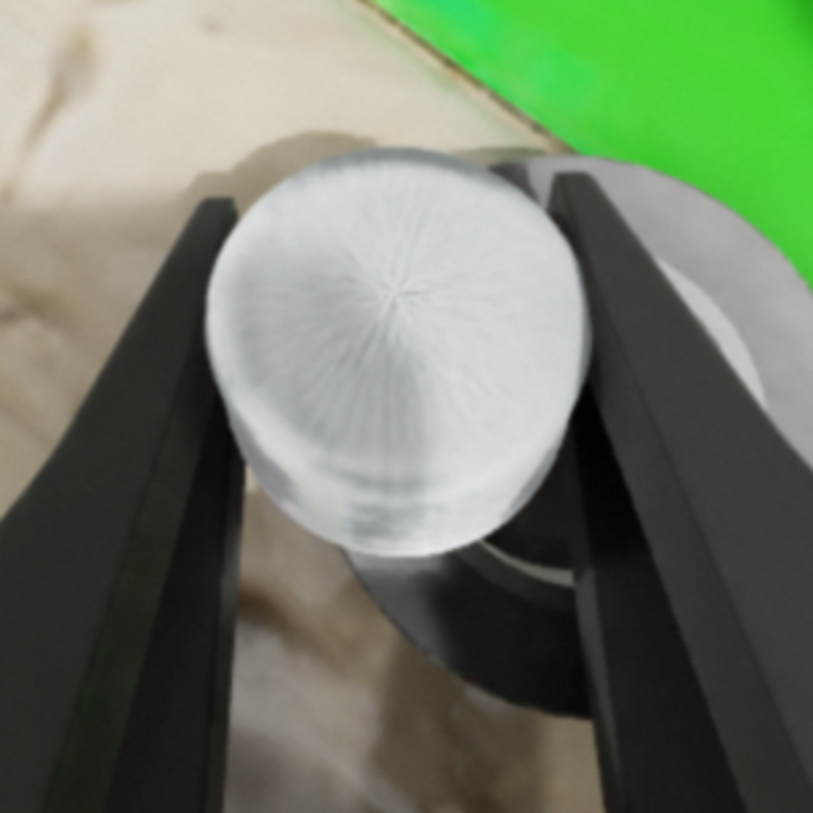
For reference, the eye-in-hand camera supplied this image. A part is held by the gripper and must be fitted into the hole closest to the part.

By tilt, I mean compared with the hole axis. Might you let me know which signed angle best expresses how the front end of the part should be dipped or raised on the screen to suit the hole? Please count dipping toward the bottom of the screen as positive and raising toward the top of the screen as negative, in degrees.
-19°
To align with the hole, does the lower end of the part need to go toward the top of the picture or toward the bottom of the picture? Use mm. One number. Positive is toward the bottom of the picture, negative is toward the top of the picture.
3.4
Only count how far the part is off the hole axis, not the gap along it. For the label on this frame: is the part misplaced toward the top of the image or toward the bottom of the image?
Top
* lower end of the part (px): x=394, y=378
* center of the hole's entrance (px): x=579, y=415
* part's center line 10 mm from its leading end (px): x=394, y=335
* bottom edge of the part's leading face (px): x=399, y=557
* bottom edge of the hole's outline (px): x=593, y=588
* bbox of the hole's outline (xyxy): [420, 258, 745, 587]
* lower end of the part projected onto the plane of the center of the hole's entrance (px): x=392, y=381
